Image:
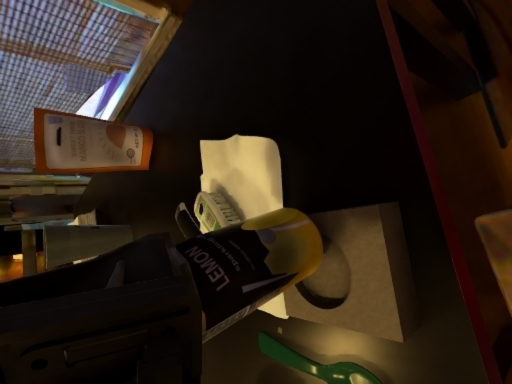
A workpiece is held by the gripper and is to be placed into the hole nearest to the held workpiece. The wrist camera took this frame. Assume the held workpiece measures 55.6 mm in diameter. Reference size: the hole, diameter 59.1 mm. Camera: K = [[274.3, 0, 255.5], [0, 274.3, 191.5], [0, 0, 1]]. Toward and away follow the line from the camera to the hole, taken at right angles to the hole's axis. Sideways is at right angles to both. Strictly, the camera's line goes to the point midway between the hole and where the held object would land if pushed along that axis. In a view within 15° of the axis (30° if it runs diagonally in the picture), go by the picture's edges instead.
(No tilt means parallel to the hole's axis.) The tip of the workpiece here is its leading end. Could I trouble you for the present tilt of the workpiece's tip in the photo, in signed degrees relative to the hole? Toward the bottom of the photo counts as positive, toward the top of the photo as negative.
-8.8°

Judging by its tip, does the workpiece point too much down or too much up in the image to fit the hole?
up

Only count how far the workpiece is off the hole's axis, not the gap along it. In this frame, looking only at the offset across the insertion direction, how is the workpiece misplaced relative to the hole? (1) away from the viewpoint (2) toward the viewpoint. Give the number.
1

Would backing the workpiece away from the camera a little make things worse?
Yes

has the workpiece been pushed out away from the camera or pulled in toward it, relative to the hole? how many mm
pushed out away from the camera, 4.7 mm

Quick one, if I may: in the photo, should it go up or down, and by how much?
Down, 27.0 mm

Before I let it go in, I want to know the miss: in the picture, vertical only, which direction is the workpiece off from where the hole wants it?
Up
